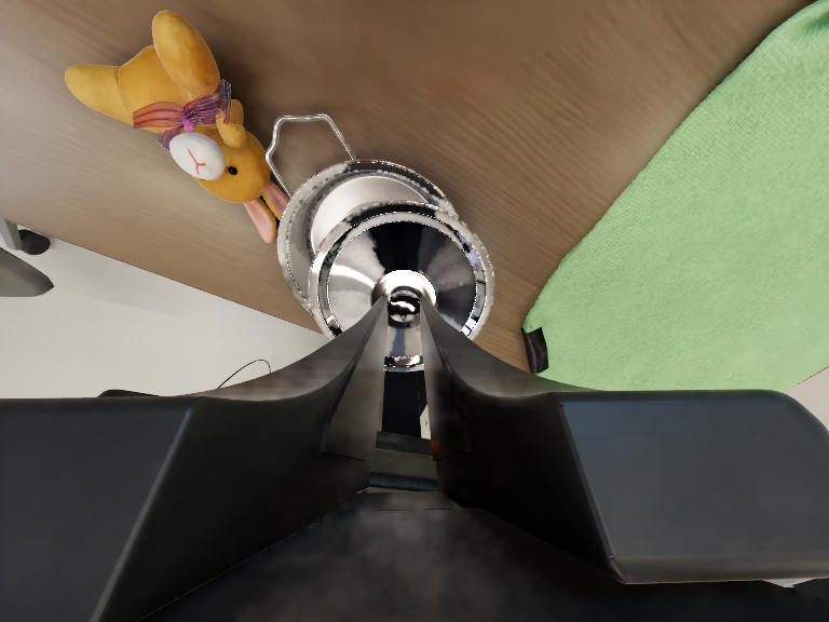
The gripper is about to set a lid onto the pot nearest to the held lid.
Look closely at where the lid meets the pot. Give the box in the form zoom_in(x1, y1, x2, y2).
zoom_in(200, 40, 600, 440)
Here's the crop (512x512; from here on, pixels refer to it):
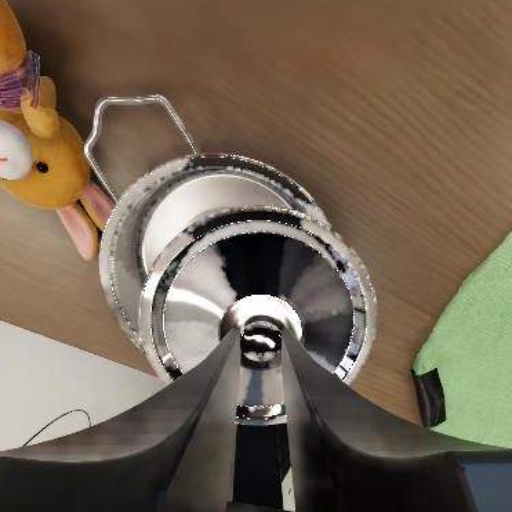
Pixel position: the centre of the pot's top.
(224, 290)
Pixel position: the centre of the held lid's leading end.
(260, 330)
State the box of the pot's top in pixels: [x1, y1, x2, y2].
[98, 153, 342, 383]
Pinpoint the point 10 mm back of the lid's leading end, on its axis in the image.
(261, 340)
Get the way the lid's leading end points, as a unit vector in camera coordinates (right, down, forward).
[-0.06, -0.47, 0.88]
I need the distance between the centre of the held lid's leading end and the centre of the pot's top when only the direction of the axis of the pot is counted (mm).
7.4
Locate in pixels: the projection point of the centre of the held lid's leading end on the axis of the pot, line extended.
(222, 297)
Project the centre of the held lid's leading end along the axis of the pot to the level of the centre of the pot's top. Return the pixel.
(260, 321)
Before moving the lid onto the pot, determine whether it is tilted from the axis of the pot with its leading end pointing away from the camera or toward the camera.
away
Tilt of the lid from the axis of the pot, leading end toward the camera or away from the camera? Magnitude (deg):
5° away
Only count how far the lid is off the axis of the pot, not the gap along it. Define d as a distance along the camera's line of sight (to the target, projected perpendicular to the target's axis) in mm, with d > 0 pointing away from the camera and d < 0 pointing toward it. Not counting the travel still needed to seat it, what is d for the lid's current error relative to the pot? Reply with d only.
13.4
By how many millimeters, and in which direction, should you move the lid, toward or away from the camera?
13.4 mm toward the camera
